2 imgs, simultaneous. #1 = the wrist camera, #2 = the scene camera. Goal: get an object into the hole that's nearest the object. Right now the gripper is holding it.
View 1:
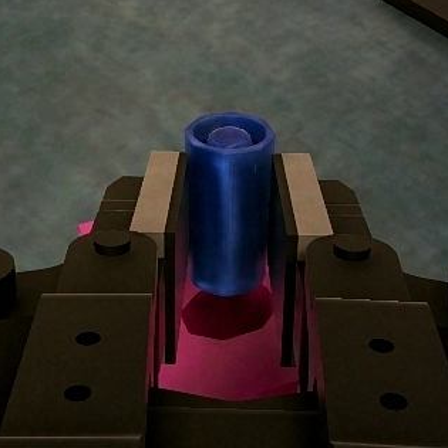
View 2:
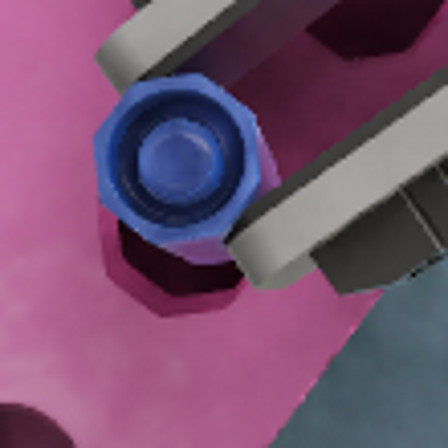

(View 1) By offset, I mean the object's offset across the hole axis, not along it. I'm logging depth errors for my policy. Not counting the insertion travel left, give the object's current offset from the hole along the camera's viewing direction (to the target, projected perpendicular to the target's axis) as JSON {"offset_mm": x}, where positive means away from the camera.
{"offset_mm": -7.0}
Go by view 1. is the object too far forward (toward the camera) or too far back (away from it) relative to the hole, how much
too far forward, 7.0 mm
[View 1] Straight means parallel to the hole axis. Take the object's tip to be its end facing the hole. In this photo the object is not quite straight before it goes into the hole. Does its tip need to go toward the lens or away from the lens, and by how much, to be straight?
Toward the lens, 4.9°
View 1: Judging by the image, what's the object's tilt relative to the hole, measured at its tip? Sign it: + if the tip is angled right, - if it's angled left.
-10.3°
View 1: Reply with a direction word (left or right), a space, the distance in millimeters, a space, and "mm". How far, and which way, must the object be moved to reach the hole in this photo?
left 1.0 mm
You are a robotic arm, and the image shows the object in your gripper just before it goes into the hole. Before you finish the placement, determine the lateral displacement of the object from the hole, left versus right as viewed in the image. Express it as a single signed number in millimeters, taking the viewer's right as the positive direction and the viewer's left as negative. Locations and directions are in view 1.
+1.0 mm
